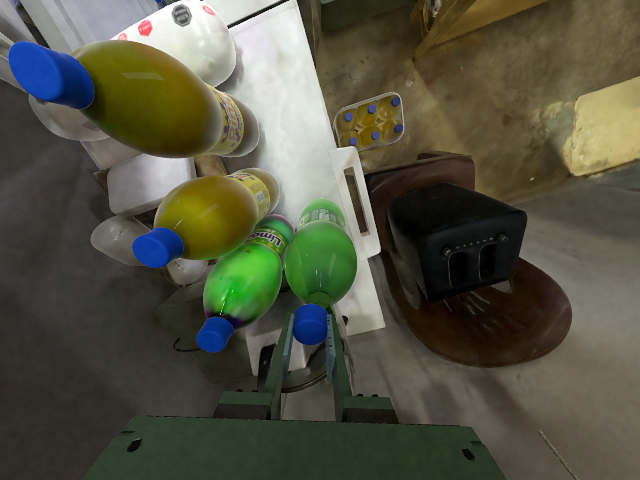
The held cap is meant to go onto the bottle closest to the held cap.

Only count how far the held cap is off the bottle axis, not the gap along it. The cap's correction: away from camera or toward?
Toward the camera.
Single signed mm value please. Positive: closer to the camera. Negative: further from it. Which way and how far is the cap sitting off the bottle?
-2.0
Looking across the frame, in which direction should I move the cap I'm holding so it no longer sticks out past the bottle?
To the right.
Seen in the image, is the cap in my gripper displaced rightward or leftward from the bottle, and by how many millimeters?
Leftward, 7.7 mm
